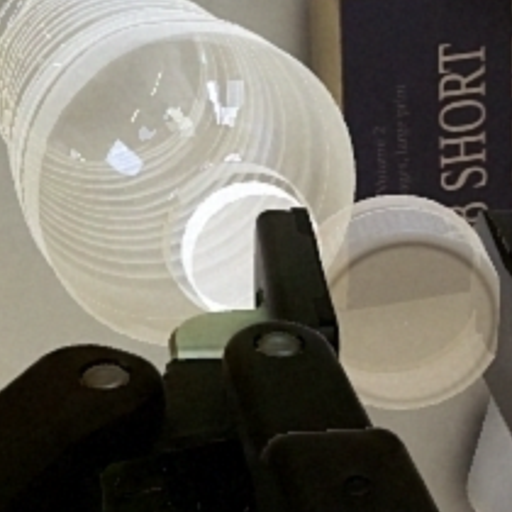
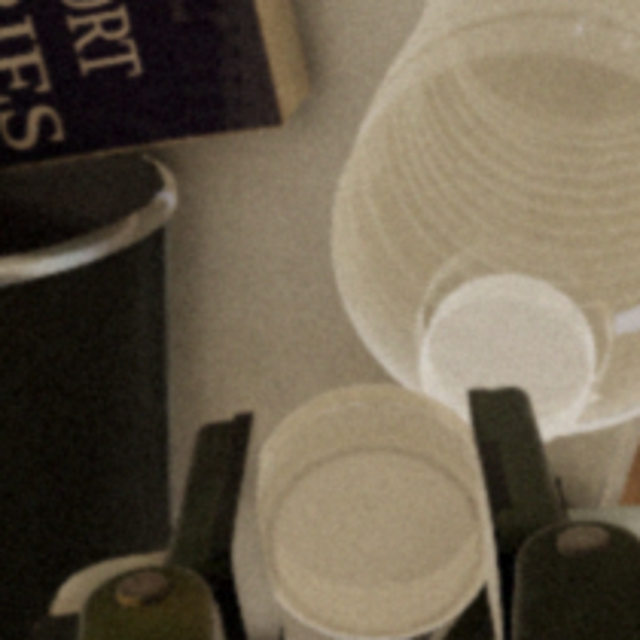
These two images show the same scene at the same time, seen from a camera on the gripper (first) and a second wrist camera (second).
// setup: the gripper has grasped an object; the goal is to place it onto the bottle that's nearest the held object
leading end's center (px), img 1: (390, 286)
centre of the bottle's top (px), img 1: (257, 259)
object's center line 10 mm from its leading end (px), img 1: (404, 319)
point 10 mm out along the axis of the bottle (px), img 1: (276, 281)
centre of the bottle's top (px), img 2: (504, 374)
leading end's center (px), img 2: (374, 495)
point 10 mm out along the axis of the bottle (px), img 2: (495, 414)
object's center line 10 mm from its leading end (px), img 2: (375, 537)
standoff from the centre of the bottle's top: 23.0 mm
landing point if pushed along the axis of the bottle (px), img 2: (408, 396)
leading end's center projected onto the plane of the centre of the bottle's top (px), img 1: (334, 235)
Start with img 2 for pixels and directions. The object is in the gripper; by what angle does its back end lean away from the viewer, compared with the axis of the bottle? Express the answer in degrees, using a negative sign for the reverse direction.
-8.8
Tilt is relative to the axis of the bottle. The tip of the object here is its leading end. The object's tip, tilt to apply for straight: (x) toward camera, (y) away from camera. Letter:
x
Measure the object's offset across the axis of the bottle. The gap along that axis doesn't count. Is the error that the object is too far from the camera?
Yes
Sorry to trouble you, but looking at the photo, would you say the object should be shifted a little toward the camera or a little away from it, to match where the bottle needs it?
toward
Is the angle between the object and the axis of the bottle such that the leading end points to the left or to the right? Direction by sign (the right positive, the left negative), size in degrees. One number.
-9.9
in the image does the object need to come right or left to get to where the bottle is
right
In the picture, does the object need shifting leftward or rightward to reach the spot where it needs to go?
It needs shifting rightward.
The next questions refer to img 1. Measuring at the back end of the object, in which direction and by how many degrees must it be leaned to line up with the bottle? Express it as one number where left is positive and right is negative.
-12.3°
